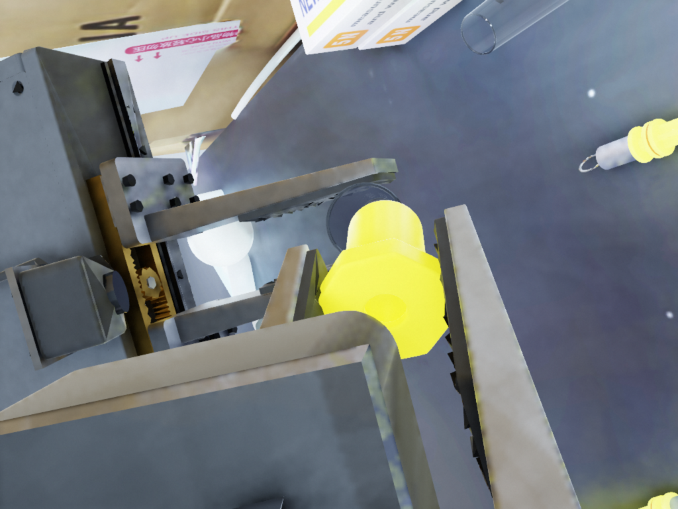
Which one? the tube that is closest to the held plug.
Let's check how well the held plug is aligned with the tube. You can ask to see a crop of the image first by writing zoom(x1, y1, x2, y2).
zoom(270, 90, 510, 330)
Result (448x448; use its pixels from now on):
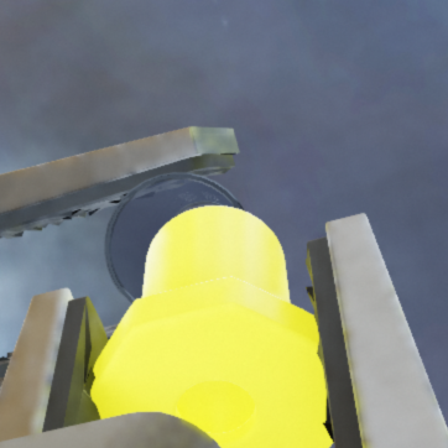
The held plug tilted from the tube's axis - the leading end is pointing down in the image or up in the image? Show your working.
Leading end at [215, 265]
20 mm back along its center line: [215, 364]
If it were straight, that would be at [212, 271]
The difference has a component of 94.2 px down in the image
At about 9.97 px/mm, that's 94.2 / 9.97 = 9.4 mm
Its rear end leans asin(9.4 / 20) = 28° that way, so its leading end points up in the image
Answer: Up
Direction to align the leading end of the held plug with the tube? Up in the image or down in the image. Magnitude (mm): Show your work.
Leading end at [215, 265], tube at [178, 247]
Gap along the axis ≈ 11.4 mm
Pushed straight in, it lands at [216, 263]
Its miss has a component of 15.2 px down in the image
Scale that way ≈ 7.99 px/mm
Offset = 15.2 / 7.99 = 1.9 mm
Answer: 1.9 mm up
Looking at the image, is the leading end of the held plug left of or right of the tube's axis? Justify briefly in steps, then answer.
Leading end at [215, 265], tube at [178, 247]
Gap along the axis ≈ 11.4 mm
Pushed straight in, it lands at [216, 263]
Its miss has a component of 37.7 px right
Scale that way ≈ 7.99 px/mm
Offset = 37.7 / 7.99 = 4.7 mm
Answer: Right
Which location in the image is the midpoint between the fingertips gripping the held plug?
[226, 359]
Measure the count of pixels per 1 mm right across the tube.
8.0
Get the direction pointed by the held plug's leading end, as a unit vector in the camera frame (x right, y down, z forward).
[0.06, -0.53, 0.85]
